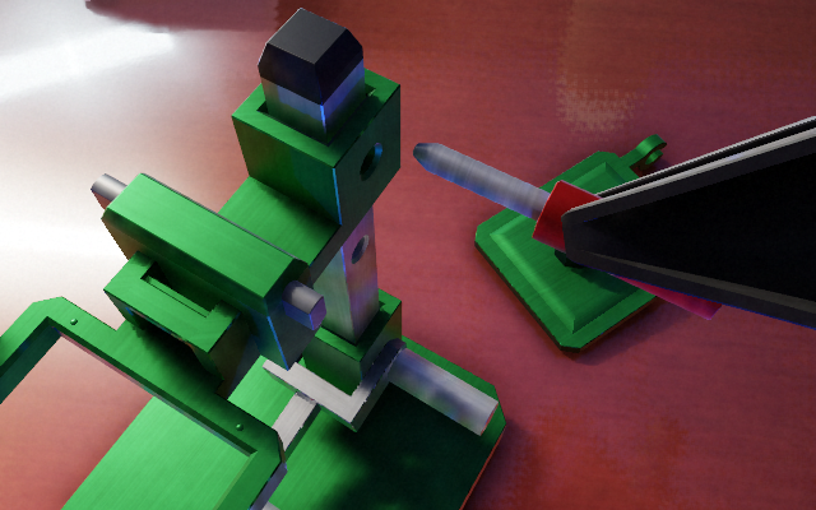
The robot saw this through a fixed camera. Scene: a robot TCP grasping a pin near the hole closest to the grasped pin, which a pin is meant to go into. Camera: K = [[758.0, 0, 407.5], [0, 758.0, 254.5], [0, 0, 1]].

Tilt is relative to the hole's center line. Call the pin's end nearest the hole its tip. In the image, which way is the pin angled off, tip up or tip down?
Tip down
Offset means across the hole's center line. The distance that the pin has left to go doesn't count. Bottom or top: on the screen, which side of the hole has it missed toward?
top
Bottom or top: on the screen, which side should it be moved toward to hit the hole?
bottom
